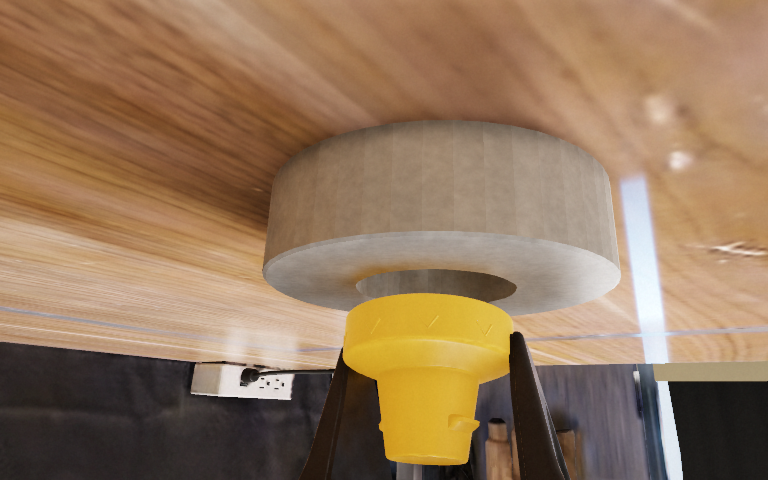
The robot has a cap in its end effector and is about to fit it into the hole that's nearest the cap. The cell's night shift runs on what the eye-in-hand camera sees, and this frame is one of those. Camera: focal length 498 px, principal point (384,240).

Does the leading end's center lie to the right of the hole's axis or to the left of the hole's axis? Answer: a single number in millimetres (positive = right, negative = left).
-1.7

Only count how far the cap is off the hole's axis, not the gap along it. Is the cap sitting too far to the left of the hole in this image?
Yes

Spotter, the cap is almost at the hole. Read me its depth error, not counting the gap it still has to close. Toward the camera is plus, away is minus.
+11.0 mm

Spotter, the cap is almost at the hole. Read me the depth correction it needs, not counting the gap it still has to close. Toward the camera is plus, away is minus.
-11.0 mm

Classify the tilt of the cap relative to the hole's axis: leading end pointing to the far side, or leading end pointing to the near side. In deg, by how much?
Far side, 10 degrees

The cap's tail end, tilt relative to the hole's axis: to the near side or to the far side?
Near side
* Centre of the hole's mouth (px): (435,290)
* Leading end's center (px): (428,325)
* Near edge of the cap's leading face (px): (427,292)
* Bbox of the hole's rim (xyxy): [355, 269, 516, 305]
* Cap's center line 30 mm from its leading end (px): (426,457)
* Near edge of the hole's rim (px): (435,269)
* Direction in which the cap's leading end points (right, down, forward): [0.06, -0.87, 0.48]
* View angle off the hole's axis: 77 degrees
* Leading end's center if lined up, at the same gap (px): (434,332)
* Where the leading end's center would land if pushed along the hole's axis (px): (428,280)
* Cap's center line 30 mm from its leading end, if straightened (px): (427,458)
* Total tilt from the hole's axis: 10 degrees
